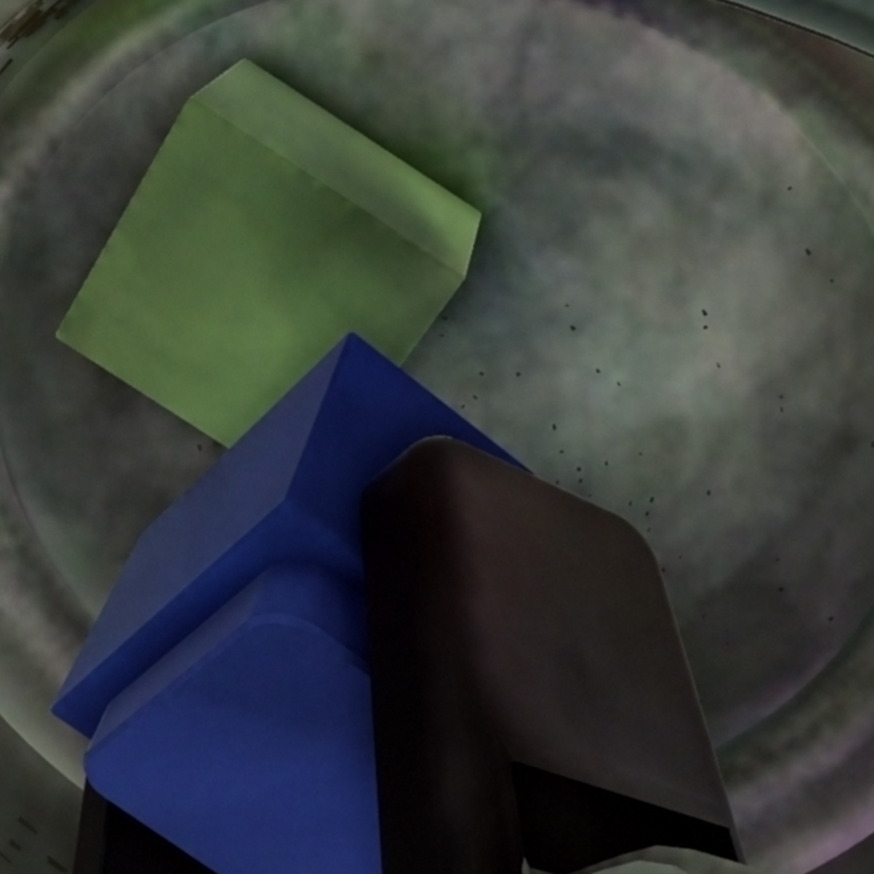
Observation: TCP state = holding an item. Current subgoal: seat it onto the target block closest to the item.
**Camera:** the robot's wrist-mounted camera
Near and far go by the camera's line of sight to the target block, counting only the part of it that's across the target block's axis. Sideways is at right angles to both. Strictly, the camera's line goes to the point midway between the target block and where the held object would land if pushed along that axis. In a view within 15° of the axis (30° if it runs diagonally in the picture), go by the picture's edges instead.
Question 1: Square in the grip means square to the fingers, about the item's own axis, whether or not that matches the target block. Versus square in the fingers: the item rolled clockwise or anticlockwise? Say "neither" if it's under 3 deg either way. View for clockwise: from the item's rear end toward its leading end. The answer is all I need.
neither

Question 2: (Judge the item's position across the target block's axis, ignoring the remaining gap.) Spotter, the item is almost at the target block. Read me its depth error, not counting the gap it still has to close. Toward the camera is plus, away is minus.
-4.1 mm

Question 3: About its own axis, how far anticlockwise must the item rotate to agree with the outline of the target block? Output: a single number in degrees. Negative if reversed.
+8

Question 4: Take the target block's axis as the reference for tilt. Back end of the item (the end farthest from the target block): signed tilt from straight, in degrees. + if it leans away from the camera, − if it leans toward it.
8°

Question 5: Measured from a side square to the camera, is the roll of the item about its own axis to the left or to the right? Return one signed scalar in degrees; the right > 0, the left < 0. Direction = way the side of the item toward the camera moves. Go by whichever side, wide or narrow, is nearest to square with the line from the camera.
+28

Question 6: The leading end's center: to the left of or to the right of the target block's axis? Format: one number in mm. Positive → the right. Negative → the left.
+20.2

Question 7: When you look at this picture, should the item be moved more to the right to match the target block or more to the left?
left
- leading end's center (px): (384, 549)
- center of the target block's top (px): (249, 309)
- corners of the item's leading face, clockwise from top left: (140, 532), (351, 327), (659, 568), (411, 728)
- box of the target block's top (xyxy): [50, 95, 468, 499]
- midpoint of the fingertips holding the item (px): (345, 615)
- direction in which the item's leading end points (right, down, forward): [0.22, -0.48, 0.85]
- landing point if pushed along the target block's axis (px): (417, 420)
